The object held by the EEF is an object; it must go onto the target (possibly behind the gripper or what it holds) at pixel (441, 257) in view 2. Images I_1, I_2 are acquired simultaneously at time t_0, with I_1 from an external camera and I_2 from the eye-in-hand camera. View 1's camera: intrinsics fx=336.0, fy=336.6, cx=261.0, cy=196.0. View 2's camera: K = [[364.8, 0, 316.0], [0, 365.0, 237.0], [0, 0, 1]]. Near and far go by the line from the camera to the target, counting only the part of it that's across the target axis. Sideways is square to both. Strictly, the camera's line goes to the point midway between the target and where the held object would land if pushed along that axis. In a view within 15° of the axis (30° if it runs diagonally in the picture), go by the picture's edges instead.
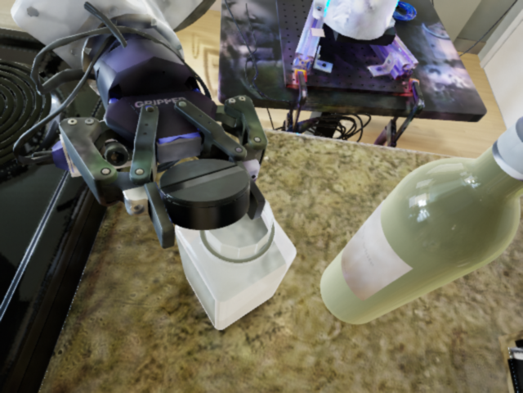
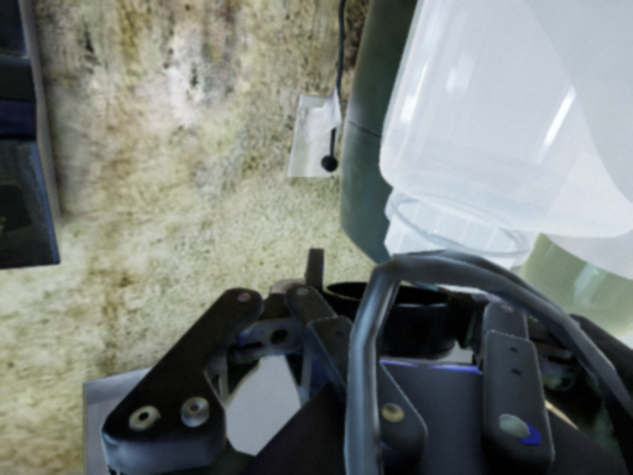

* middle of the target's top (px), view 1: x=239, y=216
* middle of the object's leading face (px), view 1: x=206, y=204
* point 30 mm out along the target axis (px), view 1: x=242, y=194
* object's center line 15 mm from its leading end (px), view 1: x=205, y=184
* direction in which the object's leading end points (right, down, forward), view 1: [-0.03, 0.85, 0.53]
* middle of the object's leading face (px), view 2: x=387, y=292
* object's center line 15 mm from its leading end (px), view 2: x=384, y=328
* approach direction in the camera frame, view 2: [0.20, -0.87, -0.46]
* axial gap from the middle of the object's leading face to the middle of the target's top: 15.9 mm
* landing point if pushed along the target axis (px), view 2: x=398, y=259
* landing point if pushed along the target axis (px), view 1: x=207, y=215

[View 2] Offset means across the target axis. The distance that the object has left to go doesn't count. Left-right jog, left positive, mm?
-15.3 mm

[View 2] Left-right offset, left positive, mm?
15.3 mm

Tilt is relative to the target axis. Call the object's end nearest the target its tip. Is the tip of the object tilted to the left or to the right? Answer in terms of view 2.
The tip is tilted to the left.

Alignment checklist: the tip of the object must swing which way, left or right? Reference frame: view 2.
right

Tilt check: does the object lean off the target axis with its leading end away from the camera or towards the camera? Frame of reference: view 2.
away

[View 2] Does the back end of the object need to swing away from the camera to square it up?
Yes

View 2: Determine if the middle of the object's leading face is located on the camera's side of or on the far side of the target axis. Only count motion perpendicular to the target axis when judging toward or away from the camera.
camera's side

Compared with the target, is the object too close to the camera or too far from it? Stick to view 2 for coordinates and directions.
Too close
